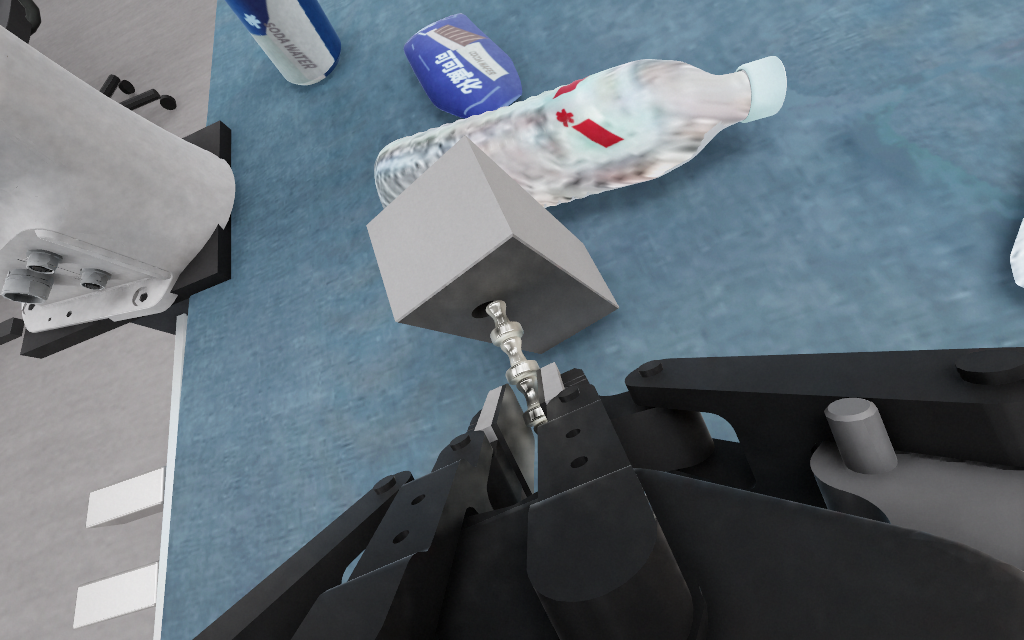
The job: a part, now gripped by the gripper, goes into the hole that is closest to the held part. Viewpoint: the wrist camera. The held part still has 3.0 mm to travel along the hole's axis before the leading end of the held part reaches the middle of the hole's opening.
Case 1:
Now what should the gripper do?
Move the part 4 mm to the left and 9 mm away from the viewer. Then push it straight in.
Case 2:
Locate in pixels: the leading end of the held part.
(494, 303)
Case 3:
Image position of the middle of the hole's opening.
(486, 309)
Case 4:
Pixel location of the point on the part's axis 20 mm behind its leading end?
(513, 349)
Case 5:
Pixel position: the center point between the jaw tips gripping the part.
(535, 409)
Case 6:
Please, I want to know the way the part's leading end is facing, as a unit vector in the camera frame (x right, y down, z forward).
[-0.36, -0.84, 0.40]
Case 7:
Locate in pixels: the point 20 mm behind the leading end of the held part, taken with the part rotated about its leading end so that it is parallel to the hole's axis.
(513, 349)
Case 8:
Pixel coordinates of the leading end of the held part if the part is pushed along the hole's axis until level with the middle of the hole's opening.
(491, 297)
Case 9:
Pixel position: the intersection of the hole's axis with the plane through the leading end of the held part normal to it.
(489, 316)
